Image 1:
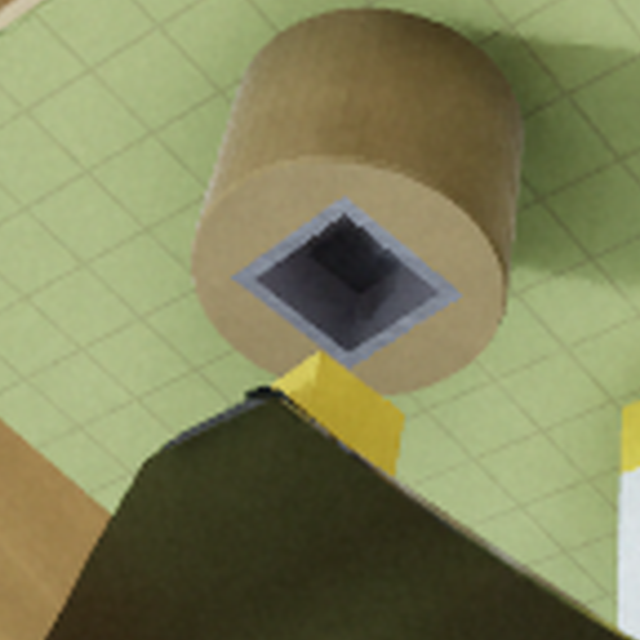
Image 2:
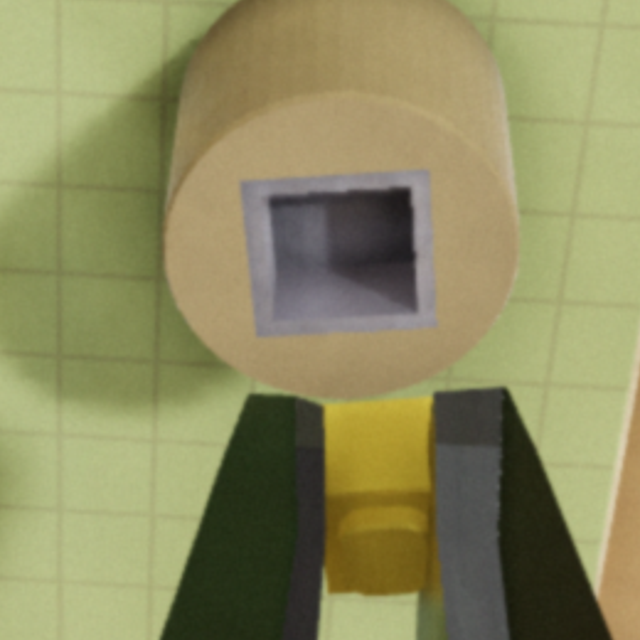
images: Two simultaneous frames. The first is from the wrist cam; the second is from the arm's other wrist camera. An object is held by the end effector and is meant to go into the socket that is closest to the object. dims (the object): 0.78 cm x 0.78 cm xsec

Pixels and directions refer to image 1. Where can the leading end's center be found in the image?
(324, 408)

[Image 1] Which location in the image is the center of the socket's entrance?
(346, 286)

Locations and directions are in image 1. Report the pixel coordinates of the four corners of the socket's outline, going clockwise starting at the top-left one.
(254, 279), (344, 214), (440, 293), (348, 353)

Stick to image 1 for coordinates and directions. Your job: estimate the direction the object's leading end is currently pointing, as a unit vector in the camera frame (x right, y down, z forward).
[0.16, -0.65, 0.74]

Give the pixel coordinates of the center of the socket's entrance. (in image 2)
(340, 255)

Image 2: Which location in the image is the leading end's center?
(384, 450)

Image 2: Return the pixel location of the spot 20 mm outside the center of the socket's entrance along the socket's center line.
(338, 425)

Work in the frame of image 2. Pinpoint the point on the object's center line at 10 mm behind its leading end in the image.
(385, 547)

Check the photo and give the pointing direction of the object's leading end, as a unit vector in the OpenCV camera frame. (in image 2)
[0.06, -0.58, 0.81]

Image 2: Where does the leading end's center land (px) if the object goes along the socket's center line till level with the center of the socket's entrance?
(381, 301)

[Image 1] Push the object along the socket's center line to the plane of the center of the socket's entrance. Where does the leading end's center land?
(357, 241)

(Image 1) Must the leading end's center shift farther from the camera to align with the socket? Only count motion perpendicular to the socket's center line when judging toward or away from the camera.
Yes

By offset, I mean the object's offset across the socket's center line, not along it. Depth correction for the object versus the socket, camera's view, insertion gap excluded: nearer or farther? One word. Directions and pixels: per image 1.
farther
